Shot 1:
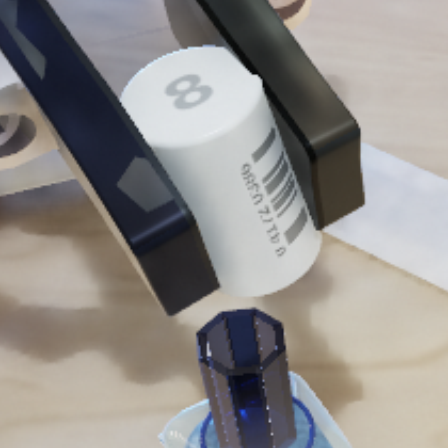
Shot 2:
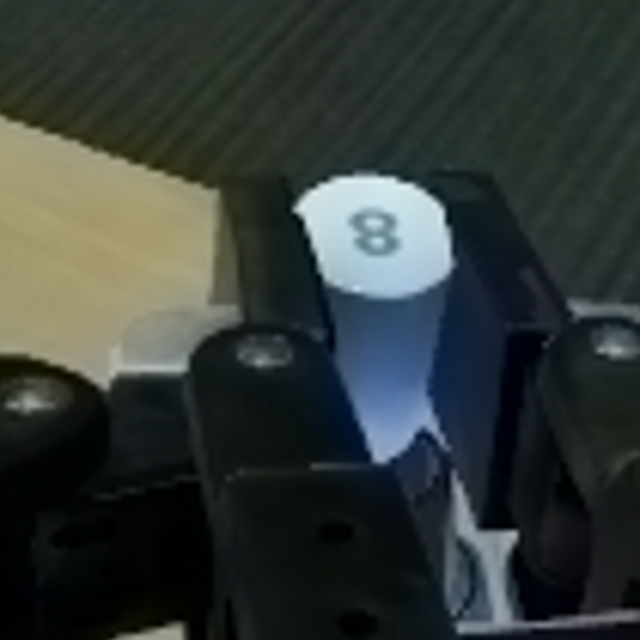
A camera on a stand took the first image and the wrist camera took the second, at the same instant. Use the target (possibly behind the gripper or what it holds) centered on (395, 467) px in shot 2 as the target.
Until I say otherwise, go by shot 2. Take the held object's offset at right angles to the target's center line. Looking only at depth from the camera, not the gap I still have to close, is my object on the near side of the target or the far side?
It's on the near side.

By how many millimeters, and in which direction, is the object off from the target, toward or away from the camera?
2.0 mm toward the camera

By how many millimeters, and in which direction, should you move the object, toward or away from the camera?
2.0 mm away from the camera

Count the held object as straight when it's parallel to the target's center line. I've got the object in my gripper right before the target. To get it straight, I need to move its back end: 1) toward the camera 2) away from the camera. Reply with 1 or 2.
2

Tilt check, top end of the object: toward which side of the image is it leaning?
Right

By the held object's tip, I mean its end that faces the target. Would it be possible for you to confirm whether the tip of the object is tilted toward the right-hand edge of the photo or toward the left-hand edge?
It is tilted toward the left-hand edge.

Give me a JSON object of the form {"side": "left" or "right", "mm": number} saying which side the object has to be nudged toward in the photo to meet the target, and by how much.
{"side": "right", "mm": 5.5}

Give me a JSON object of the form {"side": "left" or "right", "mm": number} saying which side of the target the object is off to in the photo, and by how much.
{"side": "left", "mm": 5.5}

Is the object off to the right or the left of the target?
It's off to the left.
